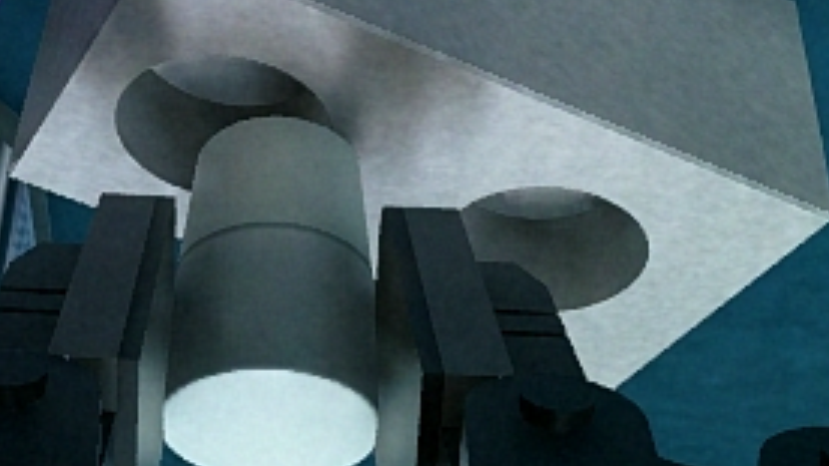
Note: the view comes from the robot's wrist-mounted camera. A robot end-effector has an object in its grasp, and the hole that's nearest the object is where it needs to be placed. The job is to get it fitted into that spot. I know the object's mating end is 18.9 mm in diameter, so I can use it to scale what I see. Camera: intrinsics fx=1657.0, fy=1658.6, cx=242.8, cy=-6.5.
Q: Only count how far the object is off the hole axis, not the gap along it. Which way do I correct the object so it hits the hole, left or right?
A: left
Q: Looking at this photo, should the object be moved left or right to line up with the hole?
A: It should be moved left.
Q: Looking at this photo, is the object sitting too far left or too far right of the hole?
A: It's sitting too far right.
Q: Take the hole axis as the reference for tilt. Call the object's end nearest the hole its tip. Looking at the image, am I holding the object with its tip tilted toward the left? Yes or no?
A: Yes
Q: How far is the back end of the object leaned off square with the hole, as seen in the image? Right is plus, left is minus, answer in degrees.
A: 3°
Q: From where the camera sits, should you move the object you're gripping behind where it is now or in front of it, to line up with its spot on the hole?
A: In front
